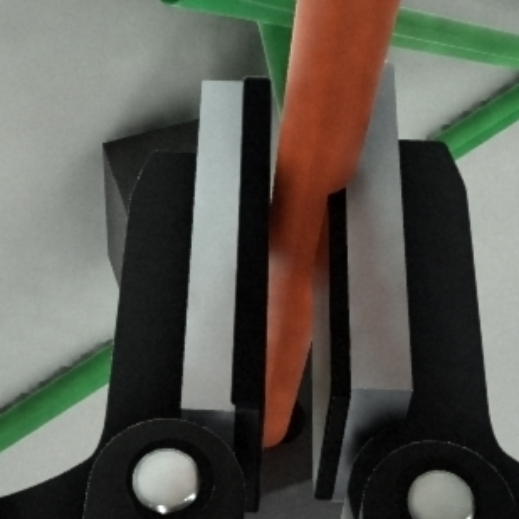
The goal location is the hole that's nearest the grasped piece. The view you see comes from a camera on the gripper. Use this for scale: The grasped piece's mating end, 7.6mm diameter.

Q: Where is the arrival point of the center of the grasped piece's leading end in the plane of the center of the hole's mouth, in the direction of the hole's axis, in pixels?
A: (263, 424)
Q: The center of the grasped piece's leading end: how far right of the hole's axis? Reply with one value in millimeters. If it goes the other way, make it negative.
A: -2.2
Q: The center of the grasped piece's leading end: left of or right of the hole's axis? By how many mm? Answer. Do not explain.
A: Left, 2.2 mm
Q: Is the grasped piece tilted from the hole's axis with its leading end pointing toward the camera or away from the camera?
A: Away
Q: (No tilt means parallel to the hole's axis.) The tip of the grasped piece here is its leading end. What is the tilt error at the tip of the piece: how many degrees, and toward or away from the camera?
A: 8° away from the camera
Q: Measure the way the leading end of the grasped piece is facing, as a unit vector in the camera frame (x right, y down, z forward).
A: [-0.01, 0.46, 0.89]
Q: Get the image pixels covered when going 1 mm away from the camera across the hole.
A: 6.0
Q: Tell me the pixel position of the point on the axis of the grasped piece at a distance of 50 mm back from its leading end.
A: (283, 325)
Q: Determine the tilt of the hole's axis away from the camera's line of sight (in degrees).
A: 22°
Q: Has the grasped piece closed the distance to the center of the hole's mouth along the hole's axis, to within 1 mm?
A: Yes
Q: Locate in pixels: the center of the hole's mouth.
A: (279, 418)
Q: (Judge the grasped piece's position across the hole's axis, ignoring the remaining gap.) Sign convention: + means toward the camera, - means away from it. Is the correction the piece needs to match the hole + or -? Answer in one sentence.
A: The correction is -.
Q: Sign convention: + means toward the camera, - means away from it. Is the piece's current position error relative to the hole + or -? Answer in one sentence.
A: The error is +.
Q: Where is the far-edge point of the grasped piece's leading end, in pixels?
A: (268, 399)
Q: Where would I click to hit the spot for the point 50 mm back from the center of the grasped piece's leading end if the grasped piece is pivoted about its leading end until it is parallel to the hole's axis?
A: (291, 276)
